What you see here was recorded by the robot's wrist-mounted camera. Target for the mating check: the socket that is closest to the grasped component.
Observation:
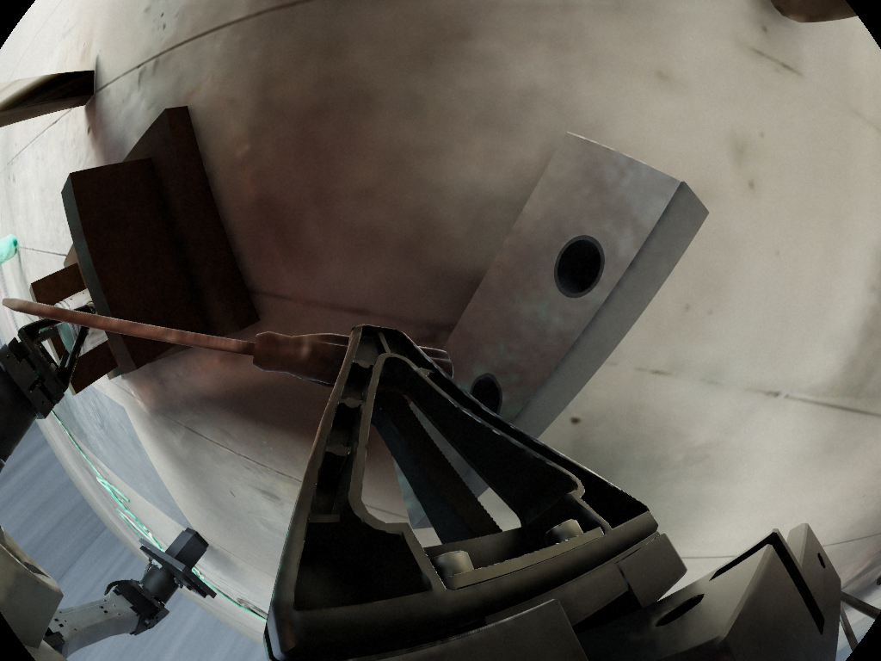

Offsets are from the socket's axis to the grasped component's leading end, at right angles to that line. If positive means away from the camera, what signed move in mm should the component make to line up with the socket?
-1.8 mm
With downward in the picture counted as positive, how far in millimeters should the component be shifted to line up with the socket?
+6.9 mm
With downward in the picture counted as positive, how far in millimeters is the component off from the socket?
-6.9 mm
